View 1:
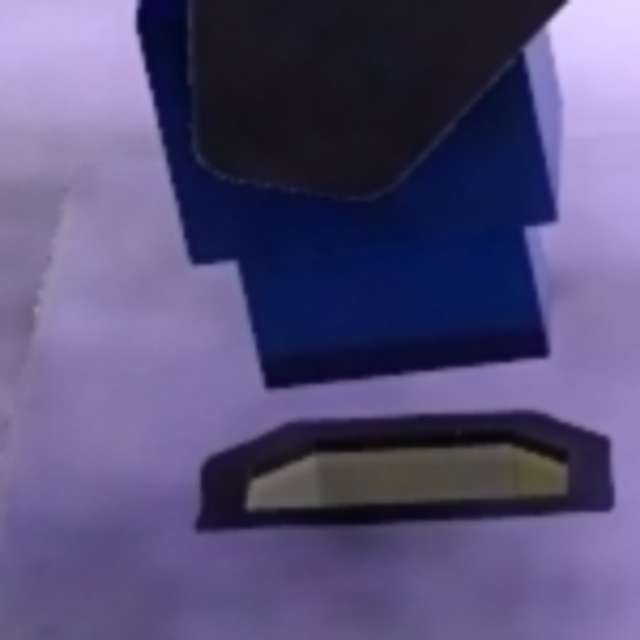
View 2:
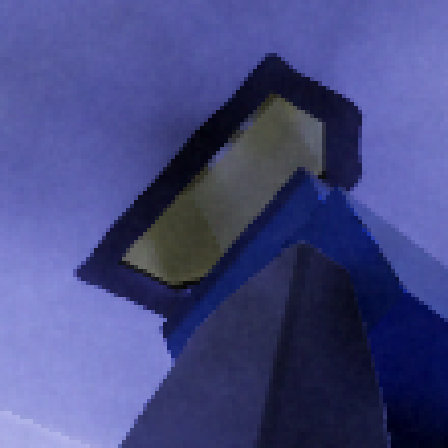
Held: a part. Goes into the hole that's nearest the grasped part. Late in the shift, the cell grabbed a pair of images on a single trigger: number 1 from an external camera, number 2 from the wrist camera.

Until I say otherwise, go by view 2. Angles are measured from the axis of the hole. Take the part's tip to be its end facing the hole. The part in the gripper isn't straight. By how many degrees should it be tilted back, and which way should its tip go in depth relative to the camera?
15°, tip toward the camera
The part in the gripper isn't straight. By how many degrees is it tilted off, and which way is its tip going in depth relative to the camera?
15°, tip away from the camera
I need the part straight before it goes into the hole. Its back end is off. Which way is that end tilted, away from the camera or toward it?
Toward the camera.
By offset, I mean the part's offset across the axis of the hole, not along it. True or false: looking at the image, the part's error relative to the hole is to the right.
False
